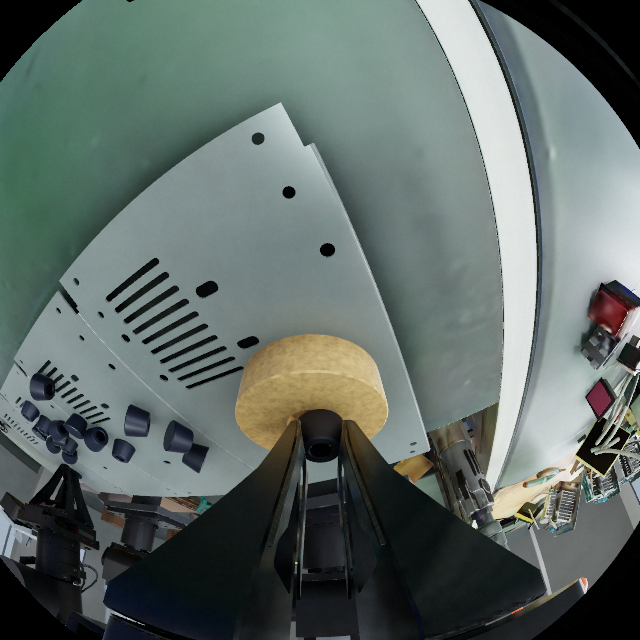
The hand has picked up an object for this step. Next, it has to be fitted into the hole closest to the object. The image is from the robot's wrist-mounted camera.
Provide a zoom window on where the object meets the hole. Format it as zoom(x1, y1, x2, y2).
zoom(280, 370, 390, 480)
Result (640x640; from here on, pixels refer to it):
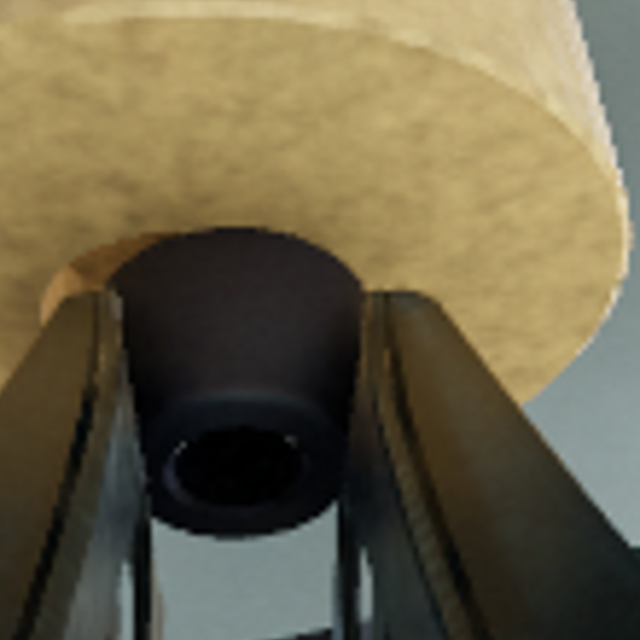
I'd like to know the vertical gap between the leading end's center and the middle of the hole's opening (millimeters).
3
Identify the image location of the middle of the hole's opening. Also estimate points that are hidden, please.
x=186, y=314
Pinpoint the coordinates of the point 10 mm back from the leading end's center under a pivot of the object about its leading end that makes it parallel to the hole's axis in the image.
x=239, y=460
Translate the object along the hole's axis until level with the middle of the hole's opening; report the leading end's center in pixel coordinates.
x=229, y=288
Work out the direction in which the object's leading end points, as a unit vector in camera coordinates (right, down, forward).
[-0.03, -0.38, 0.92]
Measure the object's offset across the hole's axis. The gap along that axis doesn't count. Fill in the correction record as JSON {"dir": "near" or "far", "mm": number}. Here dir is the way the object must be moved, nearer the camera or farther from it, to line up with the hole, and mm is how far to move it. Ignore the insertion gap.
{"dir": "far", "mm": 3}
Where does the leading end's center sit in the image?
x=231, y=326
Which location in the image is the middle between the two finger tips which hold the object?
x=232, y=377
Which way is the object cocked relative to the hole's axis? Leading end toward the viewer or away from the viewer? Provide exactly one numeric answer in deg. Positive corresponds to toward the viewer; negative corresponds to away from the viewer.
-13
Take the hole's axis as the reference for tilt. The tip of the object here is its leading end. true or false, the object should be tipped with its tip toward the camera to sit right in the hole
true
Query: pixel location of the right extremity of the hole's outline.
x=332, y=307
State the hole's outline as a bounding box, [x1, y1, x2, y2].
[41, 231, 332, 386]
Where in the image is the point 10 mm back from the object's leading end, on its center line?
x=236, y=440
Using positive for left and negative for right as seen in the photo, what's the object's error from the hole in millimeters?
-3 mm
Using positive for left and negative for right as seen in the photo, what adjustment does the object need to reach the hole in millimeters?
+3 mm
